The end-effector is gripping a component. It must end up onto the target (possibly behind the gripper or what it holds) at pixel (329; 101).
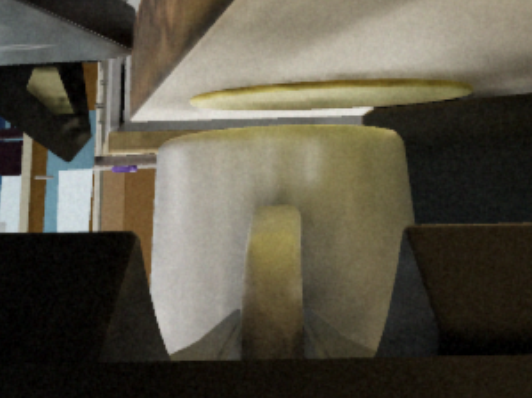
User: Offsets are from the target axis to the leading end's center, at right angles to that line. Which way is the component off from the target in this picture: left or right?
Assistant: left
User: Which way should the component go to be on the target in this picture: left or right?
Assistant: right
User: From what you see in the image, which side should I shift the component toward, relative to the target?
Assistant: The right
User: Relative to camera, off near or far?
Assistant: Far
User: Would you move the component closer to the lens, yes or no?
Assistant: Yes
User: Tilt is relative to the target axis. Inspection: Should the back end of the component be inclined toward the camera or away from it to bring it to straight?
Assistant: The back end should be inclined 4° away from the camera.
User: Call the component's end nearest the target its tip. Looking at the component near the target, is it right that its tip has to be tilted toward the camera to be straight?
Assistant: Yes
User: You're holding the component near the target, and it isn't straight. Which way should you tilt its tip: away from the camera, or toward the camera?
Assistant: toward
